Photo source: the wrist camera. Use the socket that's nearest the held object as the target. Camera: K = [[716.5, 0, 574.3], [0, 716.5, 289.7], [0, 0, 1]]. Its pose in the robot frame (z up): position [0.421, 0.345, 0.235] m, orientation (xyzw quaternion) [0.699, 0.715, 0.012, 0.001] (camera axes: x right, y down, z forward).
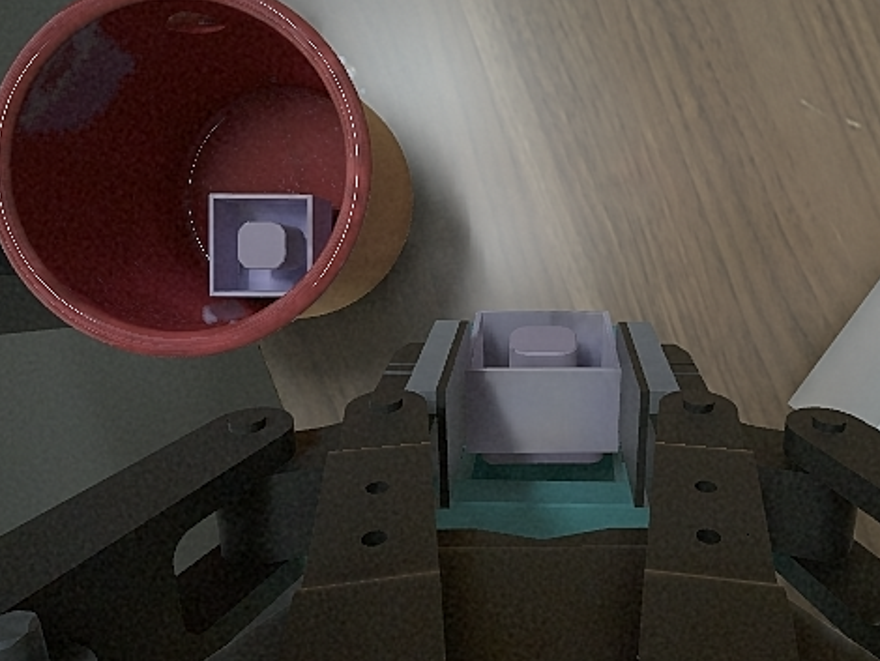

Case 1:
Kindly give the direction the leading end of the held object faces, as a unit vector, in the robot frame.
[0.94, 0.01, -0.33]
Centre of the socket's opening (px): [543, 438]
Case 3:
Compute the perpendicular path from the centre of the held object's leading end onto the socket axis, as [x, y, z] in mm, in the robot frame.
[-0.1, 0.2, -0.3]
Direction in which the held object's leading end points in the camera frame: [-0.02, 0.94, 0.35]
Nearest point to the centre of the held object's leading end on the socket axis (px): [543, 430]
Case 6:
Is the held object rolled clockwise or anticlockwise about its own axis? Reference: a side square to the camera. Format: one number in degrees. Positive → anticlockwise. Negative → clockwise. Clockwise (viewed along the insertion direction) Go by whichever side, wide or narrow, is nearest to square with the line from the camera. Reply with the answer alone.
+0.3
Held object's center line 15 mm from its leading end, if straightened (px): [543, 372]
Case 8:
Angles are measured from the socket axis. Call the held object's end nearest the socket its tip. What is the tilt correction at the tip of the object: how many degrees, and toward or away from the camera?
2.9° toward the camera
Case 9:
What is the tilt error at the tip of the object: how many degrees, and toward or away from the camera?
2.9° away from the camera
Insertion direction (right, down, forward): [-0.03, 0.95, 0.30]
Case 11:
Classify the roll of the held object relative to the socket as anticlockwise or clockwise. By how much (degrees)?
1.9° anticlockwise
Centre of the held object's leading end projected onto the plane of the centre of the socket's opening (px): [542, 439]
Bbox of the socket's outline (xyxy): [456, 402, 625, 482]
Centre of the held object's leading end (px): [542, 431]
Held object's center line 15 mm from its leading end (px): [543, 373]
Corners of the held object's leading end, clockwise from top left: [489, 402], [596, 402], [604, 464], [480, 465]
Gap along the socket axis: 2.0 mm
